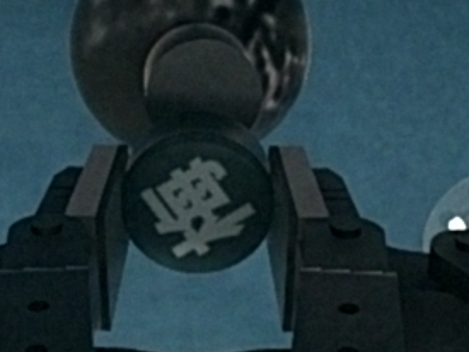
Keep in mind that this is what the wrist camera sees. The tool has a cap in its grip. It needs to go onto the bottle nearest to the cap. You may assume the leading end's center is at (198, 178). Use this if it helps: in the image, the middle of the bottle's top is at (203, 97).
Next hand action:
Swing the cap's back end 4.8° to the right, pivoting on its leading end. Move the cap 5 mm to the right and 16 mm toward the viewer. Then push it straight on.
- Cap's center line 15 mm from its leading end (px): (197, 209)
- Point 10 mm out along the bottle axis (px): (207, 111)
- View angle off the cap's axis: 22.8°
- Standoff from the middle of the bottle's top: 3 mm
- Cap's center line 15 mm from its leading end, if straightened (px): (203, 208)
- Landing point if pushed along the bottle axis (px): (197, 172)
